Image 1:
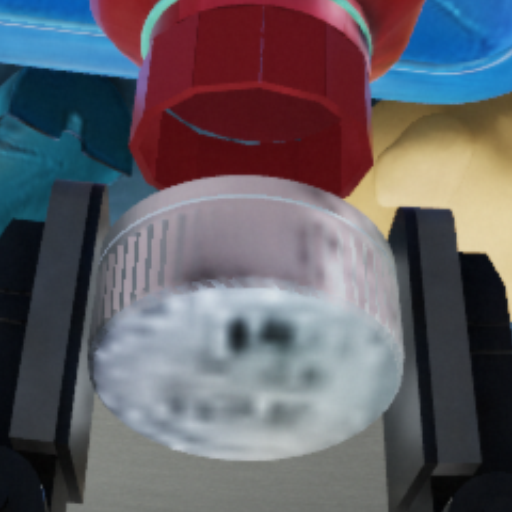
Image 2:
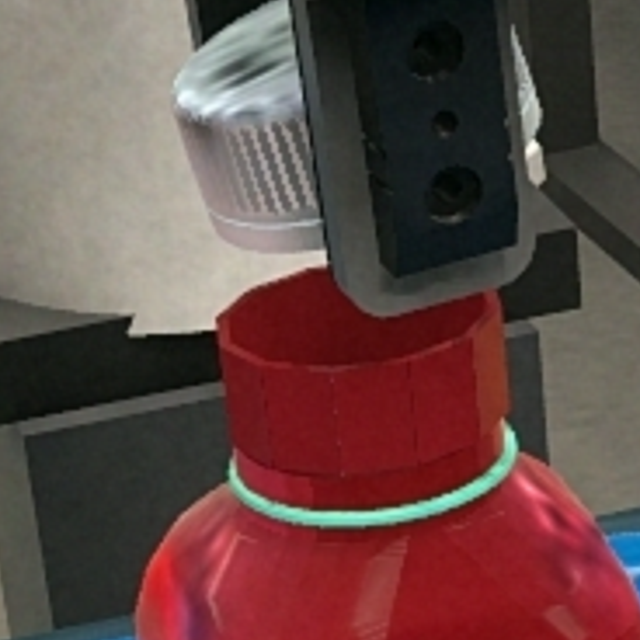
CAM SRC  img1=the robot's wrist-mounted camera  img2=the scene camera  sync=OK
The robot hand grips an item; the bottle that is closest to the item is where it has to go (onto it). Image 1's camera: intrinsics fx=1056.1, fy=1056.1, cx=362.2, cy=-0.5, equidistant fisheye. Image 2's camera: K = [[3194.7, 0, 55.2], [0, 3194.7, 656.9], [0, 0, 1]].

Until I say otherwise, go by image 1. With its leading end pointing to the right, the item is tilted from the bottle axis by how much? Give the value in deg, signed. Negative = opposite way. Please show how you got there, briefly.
Leading end at (246, 282)
10 mm back along its center line: (245, 342)
If it were straight, that would be at (243, 351)
The difference has a component of 1.5 px to the right
At about 7.85 px/mm, that's 1.5 / 7.85 = 0.2 mm
Its back end leans asin(0.2 / 10) = 1° that way, so its leading end points to the left
Answer: -1
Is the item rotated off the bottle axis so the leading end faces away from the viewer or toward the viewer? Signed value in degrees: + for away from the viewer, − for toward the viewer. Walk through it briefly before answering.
Leading end at (246, 282)
10 mm back along its center line: (245, 342)
If it were straight, that would be at (243, 351)
The difference has a component of 7.1 px toward the viewer
At about 3.13 px/mm, that's 7.1 / 3.13 = 2.3 mm
Its back end leans asin(2.3 / 10) = 13° that way, so its leading end points away from the viewer
Answer: 13
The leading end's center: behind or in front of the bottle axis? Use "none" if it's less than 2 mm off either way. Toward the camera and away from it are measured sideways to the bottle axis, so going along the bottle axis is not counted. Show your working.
Image 1: leading end at (246, 282), bottle at (251, 156)
Image 2: leading end at (374, 163), bottle at (356, 313)
Let g be the gap along the axis, d the offset away from image 1's camera, and s the offset to the right in image 1
s ≈ 0.0 mm
In image 1 it looks 16.9 mm out along the axis: 0.83 g + 0.56 d = 16.9
In image 2 it looks 3.8 mm across the axis (right is positive): 0.94 d - 0.34 s = 3.8
Solving: g = 17.6 mm, d = 4.0 mm
Answer: behind
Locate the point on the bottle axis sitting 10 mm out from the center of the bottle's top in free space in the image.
(248, 218)
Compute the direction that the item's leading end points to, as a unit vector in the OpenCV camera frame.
[-0.07, -0.56, 0.82]
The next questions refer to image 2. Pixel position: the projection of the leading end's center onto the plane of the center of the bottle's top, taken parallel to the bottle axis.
(388, 305)
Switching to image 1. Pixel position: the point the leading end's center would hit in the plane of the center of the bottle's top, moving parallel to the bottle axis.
(250, 172)
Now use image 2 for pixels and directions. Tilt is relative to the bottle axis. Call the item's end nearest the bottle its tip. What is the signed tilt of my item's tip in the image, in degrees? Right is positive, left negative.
13°
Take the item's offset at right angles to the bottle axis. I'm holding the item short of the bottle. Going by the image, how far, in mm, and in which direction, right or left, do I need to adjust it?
3.8 mm, left
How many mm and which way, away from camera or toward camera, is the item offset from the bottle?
1.3 mm away from the camera.
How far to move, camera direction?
1.3 mm toward the camera.
